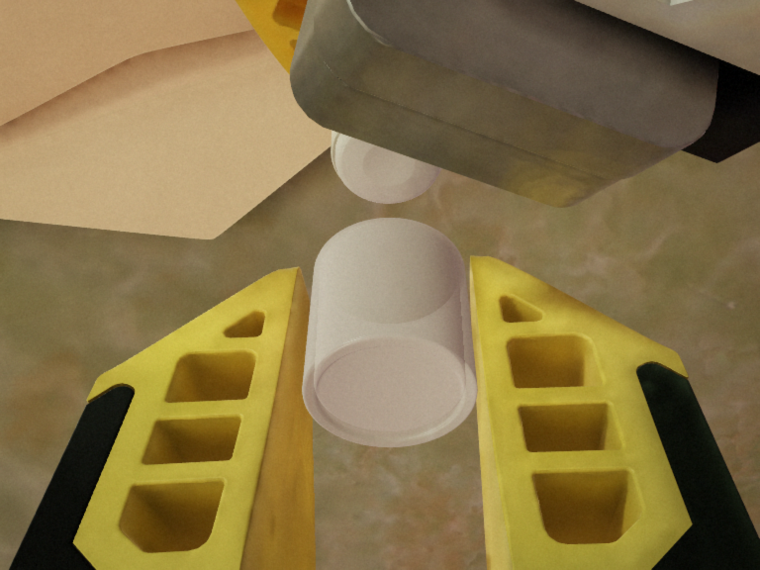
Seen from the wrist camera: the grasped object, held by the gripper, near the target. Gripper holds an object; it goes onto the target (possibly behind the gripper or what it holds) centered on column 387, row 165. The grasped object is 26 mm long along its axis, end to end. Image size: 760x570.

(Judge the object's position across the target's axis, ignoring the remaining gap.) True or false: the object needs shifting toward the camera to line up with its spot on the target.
True
